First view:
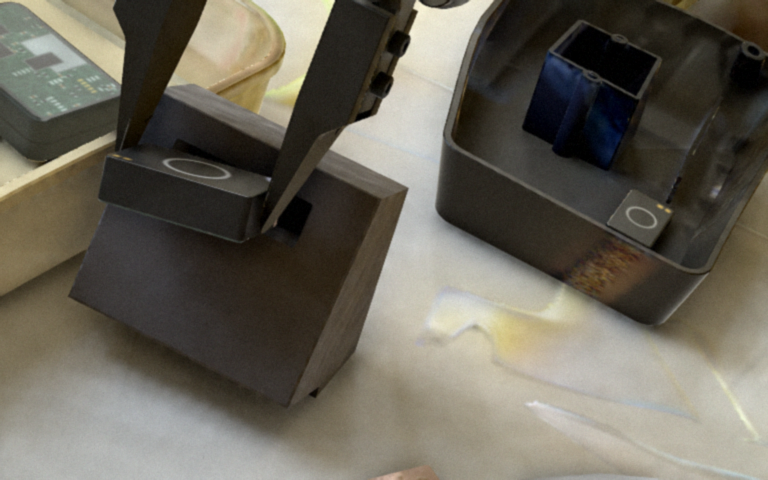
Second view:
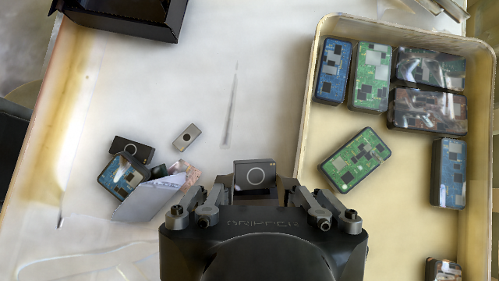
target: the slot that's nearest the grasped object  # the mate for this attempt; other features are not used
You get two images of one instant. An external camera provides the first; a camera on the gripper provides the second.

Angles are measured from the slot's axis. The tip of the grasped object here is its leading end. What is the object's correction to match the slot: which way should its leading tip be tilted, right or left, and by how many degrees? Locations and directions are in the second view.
Right, 1.6 degrees
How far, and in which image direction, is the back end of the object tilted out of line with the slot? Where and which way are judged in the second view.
1.6° to the right
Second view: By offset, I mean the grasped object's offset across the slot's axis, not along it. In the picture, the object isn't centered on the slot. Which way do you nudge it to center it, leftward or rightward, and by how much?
Leftward, 5 mm
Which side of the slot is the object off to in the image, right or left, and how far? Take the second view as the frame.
Right, 5 mm
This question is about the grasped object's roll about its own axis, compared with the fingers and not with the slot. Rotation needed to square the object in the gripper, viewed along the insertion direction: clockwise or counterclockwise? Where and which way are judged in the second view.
Clockwise
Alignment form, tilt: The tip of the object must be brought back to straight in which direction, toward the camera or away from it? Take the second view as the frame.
The tip must be brought back 4.4° away from the camera.
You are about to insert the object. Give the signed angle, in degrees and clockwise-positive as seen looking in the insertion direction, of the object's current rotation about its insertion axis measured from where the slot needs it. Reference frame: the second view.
-10.4°
